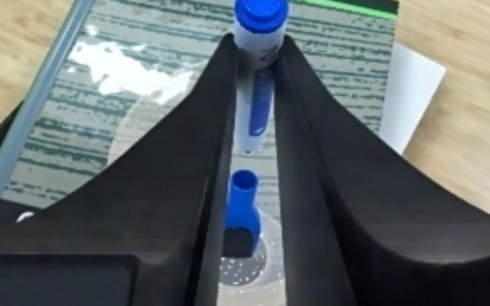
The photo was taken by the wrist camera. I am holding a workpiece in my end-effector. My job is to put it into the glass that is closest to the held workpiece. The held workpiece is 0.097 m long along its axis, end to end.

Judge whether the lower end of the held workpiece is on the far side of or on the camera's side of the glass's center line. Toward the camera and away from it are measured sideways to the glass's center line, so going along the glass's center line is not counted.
Far side
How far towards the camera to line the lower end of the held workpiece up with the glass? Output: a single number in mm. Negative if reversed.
4.4
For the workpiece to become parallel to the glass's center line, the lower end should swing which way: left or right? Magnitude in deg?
1° right
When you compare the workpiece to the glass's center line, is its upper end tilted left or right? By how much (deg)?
1° right
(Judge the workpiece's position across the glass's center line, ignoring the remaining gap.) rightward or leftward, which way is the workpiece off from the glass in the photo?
rightward
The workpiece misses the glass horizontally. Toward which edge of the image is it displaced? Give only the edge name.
right
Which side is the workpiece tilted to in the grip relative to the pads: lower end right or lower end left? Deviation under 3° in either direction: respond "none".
none
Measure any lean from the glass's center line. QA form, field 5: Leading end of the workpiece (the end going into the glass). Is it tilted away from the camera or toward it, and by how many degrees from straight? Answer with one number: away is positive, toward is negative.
6°
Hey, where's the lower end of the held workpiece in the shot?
(247, 150)
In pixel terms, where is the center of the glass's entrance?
(235, 164)
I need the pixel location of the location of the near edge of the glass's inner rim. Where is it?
(233, 290)
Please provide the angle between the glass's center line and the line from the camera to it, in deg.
21
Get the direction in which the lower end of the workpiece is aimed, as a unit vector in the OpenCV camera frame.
[-0.09, 0.44, 0.89]
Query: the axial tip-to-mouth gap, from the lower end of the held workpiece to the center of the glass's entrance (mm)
1.2
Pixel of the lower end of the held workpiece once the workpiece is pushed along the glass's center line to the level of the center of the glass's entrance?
(247, 151)
